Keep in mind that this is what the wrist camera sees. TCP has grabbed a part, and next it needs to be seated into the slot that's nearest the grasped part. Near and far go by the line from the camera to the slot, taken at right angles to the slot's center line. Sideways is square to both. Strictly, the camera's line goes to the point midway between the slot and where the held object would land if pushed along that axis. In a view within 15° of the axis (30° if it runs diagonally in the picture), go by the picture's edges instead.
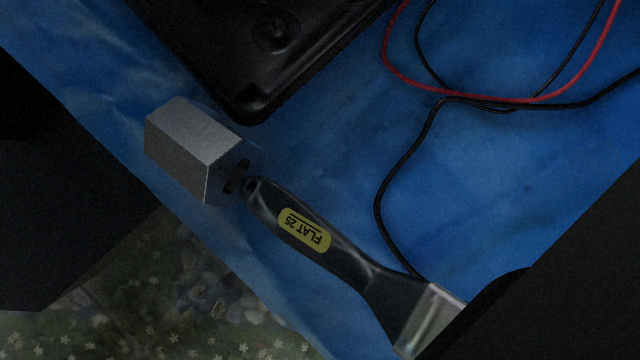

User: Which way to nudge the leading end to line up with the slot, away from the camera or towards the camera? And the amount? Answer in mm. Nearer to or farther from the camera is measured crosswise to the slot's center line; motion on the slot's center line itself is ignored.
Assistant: 6.9 mm towards
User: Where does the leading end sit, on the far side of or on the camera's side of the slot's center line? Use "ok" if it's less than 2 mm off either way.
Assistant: far side
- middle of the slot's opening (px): (236, 176)
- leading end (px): (243, 183)
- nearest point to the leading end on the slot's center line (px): (237, 177)
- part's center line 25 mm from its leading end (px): (269, 202)
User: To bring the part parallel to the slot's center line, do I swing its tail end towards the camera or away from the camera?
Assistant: away
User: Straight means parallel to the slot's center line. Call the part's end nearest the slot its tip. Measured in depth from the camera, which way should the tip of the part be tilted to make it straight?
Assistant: Toward the camera
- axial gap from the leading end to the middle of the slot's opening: 1.0 mm
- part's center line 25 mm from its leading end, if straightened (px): (275, 207)
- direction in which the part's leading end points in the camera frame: [-0.64, -0.38, 0.67]
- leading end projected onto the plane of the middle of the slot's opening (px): (242, 182)
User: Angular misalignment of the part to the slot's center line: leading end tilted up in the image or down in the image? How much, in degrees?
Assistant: 0.2° down
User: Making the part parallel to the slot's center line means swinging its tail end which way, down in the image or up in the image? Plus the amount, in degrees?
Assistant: 0.2° down
